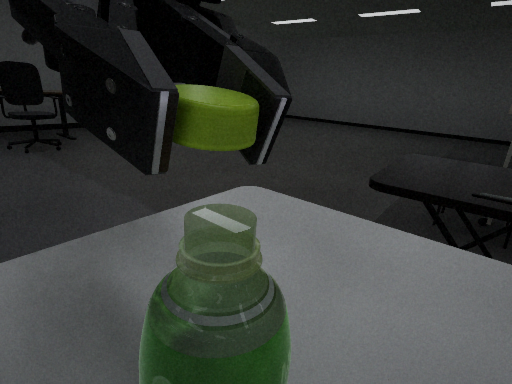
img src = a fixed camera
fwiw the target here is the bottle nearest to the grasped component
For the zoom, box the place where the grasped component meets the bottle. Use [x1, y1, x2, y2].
[70, 0, 300, 230]
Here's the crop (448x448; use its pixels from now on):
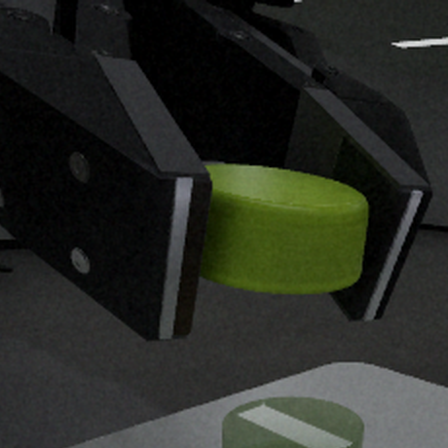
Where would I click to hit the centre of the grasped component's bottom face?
x=270, y=260
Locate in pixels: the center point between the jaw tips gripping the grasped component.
x=292, y=261
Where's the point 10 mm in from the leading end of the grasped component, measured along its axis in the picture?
x=275, y=198
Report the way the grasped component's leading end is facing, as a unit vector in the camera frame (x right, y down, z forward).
[-0.15, 0.87, 0.46]
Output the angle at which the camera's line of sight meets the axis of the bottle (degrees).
65.4°
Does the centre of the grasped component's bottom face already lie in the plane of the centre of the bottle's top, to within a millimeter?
no
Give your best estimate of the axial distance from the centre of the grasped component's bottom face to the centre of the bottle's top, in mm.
29.3 mm
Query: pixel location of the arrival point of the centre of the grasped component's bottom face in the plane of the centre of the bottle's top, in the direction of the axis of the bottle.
x=267, y=423
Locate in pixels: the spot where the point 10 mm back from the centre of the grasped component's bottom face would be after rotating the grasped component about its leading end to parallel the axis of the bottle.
x=271, y=196
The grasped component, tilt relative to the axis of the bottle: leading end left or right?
left
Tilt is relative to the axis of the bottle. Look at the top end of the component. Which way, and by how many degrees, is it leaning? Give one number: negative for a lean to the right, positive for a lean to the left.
-4.1°
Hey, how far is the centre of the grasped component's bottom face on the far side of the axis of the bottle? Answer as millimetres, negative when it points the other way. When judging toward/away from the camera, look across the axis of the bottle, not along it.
-0.3
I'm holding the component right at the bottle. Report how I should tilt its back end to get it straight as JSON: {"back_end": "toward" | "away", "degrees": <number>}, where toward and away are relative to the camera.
{"back_end": "away", "degrees": 8.8}
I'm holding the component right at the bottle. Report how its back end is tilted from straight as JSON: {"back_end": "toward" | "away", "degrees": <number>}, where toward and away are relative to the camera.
{"back_end": "toward", "degrees": 8.8}
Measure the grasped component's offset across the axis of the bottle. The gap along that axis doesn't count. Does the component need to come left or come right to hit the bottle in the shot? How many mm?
Right, 4.7 mm
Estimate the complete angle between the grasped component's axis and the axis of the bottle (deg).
9.7°
